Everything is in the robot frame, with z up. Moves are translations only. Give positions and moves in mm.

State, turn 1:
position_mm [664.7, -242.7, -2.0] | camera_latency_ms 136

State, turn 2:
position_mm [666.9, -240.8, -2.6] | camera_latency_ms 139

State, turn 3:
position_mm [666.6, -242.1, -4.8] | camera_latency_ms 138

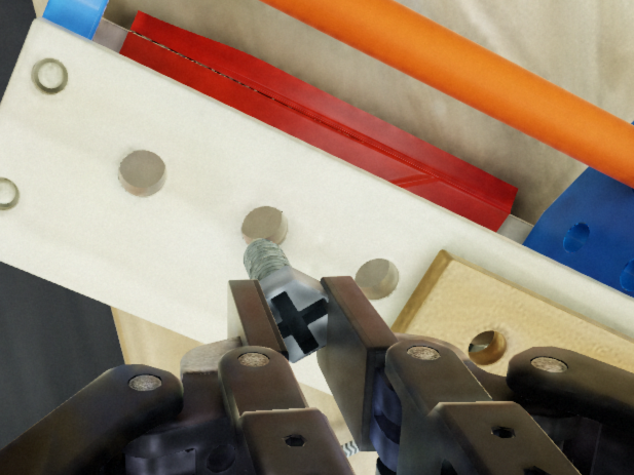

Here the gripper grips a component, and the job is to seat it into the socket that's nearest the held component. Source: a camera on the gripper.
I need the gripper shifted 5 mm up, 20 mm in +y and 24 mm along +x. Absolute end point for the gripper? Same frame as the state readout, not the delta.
[690.6, -222.1, 0.2]
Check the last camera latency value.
138 ms
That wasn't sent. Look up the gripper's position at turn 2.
[666.9, -240.8, -2.6]
